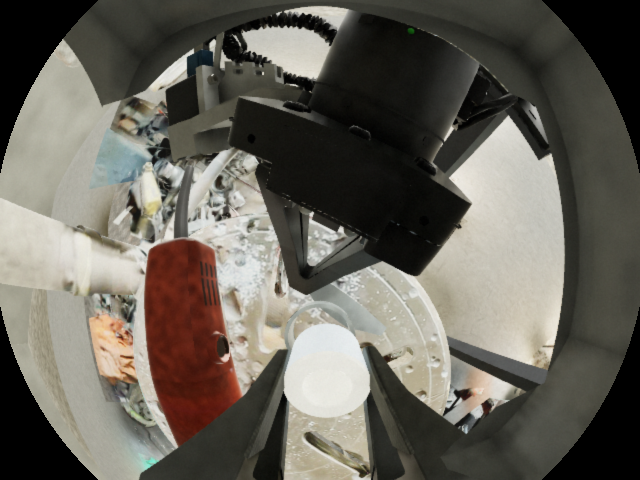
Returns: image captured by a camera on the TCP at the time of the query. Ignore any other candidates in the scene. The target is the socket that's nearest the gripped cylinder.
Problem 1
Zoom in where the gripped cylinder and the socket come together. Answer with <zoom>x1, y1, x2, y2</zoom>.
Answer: <zoom>260, 240, 420, 400</zoom>
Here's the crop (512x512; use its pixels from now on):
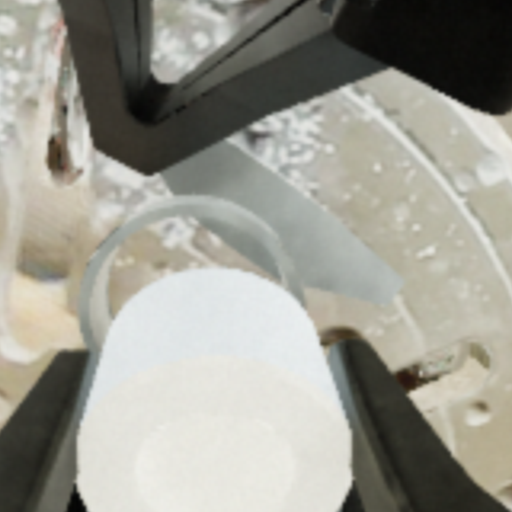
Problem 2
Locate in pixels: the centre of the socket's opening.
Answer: (190, 314)
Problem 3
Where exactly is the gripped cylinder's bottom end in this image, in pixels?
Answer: (211, 361)
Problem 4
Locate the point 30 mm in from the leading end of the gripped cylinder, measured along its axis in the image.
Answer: (214, 468)
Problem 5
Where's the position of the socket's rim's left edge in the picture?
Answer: (89, 312)
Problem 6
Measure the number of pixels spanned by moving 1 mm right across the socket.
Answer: 5.8
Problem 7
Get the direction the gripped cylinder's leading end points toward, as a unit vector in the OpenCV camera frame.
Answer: [0.01, 0.01, 1.00]
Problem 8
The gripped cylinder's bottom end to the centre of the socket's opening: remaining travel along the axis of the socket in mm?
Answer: Unclear from nearly end-on: roughly 0 to 12 mm. A side view would settle it.
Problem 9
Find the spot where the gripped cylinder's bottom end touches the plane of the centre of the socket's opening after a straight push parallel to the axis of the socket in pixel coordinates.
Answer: (212, 346)
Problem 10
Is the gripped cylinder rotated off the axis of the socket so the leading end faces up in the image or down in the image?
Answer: up
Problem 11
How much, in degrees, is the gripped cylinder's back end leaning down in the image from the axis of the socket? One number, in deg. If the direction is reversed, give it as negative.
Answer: 11
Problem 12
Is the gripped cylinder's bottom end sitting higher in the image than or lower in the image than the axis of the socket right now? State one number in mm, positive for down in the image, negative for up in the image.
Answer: 5.9
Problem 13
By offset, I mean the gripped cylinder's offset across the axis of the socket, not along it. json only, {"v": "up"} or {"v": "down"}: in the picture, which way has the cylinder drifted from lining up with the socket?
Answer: {"v": "down"}
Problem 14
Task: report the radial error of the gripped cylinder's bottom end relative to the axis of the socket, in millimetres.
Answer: 7.0 mm
